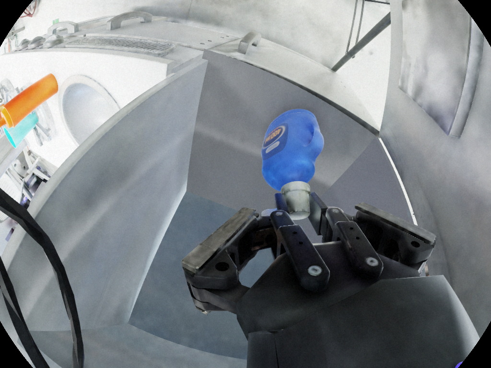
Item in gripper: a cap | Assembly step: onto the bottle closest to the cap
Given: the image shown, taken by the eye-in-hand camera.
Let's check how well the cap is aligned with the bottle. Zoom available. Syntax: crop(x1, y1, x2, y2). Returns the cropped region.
crop(250, 140, 350, 240)
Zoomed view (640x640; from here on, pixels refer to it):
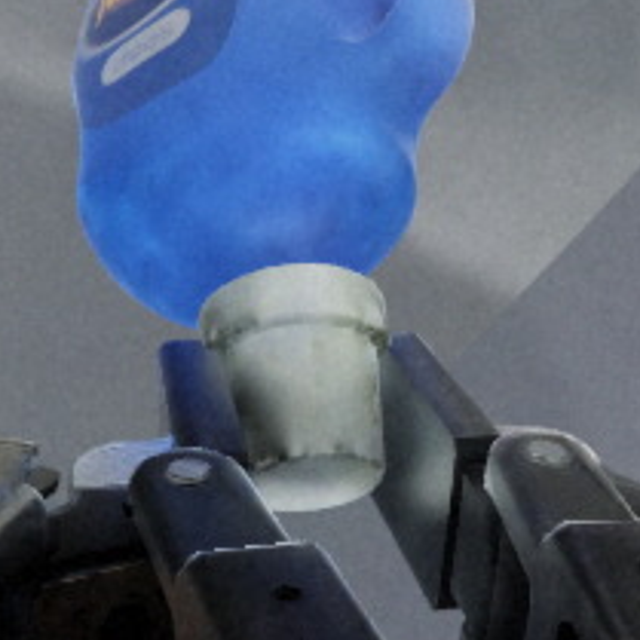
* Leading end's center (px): x=290, y=313
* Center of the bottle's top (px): x=251, y=290
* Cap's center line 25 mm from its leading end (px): x=309, y=485
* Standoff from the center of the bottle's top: 7.6 mm

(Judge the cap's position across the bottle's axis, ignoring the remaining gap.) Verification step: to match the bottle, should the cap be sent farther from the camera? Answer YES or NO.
YES

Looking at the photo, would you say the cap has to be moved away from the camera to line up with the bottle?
Yes

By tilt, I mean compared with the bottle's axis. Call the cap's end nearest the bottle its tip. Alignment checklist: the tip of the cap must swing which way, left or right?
right

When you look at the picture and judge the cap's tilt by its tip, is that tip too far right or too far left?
The tip is too far left.

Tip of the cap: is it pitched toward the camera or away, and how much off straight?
Toward, 12°
